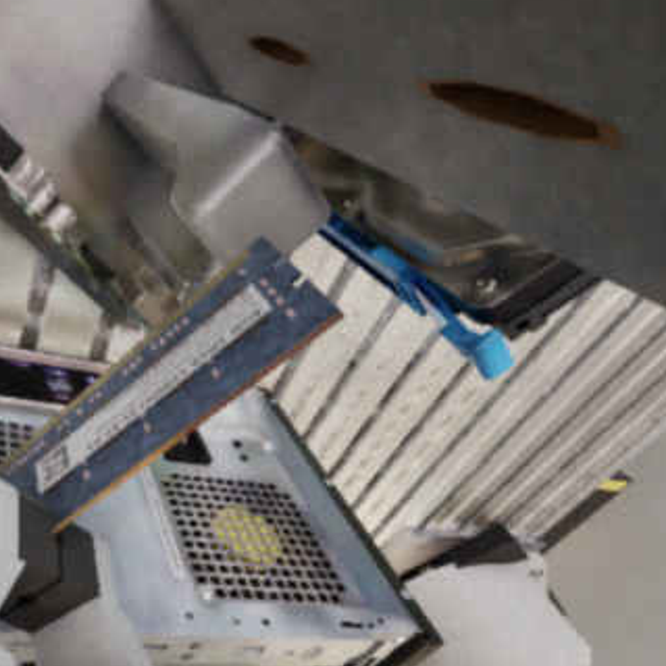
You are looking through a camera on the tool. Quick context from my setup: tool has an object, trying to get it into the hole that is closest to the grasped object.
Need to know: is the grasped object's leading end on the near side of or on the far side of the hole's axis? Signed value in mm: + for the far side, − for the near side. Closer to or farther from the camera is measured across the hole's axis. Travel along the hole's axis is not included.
-2.4
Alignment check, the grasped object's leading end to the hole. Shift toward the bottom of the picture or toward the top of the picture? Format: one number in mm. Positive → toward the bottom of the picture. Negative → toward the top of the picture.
0.5
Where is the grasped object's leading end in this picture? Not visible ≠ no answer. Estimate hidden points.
(298, 270)
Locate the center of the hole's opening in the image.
(500, 106)
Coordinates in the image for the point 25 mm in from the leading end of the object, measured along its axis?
(179, 367)
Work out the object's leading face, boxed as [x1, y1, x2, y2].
[262, 234, 345, 316]
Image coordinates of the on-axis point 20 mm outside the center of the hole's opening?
(373, 212)
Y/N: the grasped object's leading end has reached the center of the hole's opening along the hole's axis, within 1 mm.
no
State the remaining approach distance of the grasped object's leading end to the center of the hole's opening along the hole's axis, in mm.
33.7 mm
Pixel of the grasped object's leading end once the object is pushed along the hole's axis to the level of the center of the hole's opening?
(505, 98)
